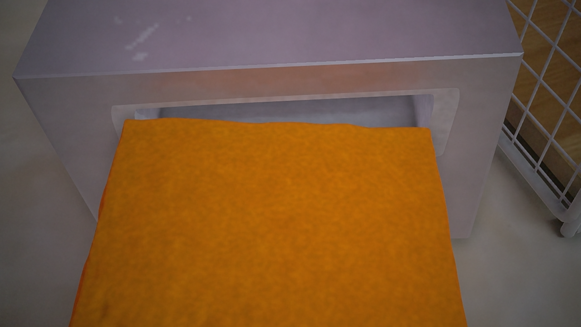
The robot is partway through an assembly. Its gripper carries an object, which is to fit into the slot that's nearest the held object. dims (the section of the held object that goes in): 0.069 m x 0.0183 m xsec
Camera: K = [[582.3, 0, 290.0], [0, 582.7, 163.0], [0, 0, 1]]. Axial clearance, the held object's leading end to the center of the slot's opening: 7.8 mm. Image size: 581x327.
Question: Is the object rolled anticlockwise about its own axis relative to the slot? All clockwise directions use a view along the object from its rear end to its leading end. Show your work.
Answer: Across its leading end, its midline runs from (124, 140) to (420, 152)
Matched to the slot, that would run from (128, 151) to (423, 141)
So it's rolled about 7° clockwise
Answer: no
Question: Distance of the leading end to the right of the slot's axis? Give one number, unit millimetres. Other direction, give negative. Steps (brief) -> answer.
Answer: Leading end at (273, 146), slot at (281, 130)
Gap along the axis ≈ 7.8 mm
Pushed straight in, it lands at (274, 121)
Its miss has a component of 7.6 px to the left
Scale that way ≈ 4.18 px/mm
Offset = 7.6 / 4.18 = 1.8 mm
Answer: -1.8
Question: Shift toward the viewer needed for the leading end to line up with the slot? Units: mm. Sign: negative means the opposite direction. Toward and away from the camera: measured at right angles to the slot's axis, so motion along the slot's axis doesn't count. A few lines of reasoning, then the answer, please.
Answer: Leading end at (273, 146), slot at (281, 130)
Gap along the axis ≈ 7.8 mm
Pushed straight in, it lands at (274, 121)
Its miss has a component of 8.8 px toward the viewer
Scale that way ≈ 2.88 px/mm
Offset = 8.8 / 2.88 = 3.1 mm
Answer: -3.1
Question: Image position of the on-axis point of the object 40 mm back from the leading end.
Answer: (264, 308)
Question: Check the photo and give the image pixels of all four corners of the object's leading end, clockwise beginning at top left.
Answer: (117, 111), (429, 125), (413, 177), (131, 165)
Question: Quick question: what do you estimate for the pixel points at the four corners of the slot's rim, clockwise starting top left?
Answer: (126, 106), (434, 93), (425, 153), (149, 162)
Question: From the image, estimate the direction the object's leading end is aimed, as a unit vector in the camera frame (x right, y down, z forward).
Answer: [0.02, -0.77, 0.64]
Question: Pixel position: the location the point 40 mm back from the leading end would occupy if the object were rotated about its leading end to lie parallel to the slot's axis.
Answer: (264, 308)
